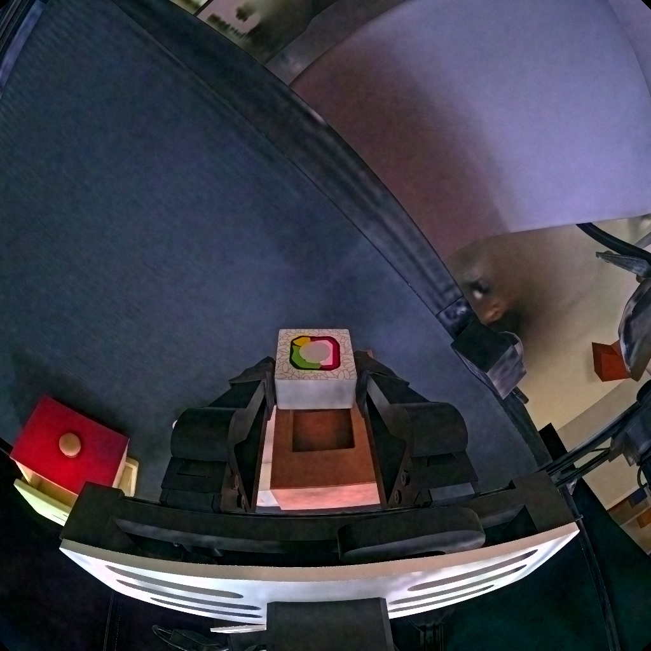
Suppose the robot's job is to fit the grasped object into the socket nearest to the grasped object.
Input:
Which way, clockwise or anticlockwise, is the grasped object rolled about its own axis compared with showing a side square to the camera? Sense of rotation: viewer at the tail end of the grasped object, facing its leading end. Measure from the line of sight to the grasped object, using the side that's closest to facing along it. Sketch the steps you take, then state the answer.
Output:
Across its leading end, its midline runs from [279, 382] to [348, 382]
Square to the camera, that would run from [279, 381] to [349, 383]
So it's rolled about 2° anticlockwise
Final answer: Anticlockwise

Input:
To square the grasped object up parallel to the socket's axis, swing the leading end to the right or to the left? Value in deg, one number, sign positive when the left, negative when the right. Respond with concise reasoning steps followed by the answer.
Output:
Leading end at [314, 382]
20 mm back along its center line: [314, 354]
If it were straight, that would be at [310, 354]
The difference has a component of 4.7 px to the right
At about 2.04 px/mm, that's 4.7 / 2.04 = 2.3 mm
Its tail end leans asin(2.3 / 20) = 7° that way, so its leading end points to the left
Final answer: -7

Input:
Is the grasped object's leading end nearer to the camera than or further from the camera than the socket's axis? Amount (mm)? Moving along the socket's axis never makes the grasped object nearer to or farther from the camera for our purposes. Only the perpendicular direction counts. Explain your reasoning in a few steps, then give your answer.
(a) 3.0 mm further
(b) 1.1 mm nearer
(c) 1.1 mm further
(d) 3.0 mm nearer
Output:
Leading end at [314, 382], socket at [320, 423]
Gap along the axis ≈ 33.6 mm
Pushed straight in, it lands at [320, 419]
Its miss has a component of 4.0 px further from the camera
Scale that way ≈ 1.32 px/mm
Offset = 4.0 / 1.32 = 3.0 mm
Final answer: a
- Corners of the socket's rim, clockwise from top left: [290, 401], [349, 396], [355, 447], [288, 452]
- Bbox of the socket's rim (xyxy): [288, 396, 355, 452]
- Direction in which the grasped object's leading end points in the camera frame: [-0.04, 0.81, 0.59]
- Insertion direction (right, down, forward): [0.08, 0.80, 0.60]
